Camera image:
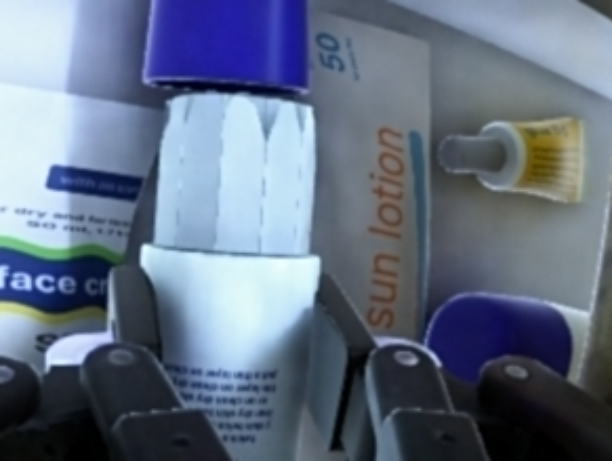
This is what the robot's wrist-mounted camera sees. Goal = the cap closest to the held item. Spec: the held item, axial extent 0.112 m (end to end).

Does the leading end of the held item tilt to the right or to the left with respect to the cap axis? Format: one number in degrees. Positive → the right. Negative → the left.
-1
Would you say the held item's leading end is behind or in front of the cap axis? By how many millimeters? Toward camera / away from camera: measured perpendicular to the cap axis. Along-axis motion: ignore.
Hard to tell from this view: probably between 21.0 mm in front and 6.0 mm behind. A closer look or another angle would help.
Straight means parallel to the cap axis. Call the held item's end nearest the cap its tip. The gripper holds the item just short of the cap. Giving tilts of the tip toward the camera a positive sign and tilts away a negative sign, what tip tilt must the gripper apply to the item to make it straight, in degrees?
+5°
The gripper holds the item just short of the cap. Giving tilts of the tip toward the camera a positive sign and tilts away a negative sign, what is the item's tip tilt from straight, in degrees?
-5°
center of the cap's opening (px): (225, 86)
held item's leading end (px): (238, 105)
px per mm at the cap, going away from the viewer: 0.3
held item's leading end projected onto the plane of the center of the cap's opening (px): (239, 85)
